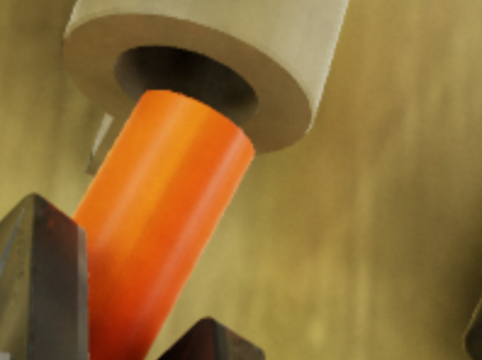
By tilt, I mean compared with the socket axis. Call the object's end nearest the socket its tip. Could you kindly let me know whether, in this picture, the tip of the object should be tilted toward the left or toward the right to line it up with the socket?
The tip should be tilted toward the left.
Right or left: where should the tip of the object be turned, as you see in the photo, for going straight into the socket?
left
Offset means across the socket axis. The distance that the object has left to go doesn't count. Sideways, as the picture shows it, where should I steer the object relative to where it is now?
Further left
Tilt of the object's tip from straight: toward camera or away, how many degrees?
Toward, 7.4°
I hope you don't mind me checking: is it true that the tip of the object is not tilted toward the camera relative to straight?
No
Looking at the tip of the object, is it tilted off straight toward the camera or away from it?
Toward
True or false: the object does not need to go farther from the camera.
False
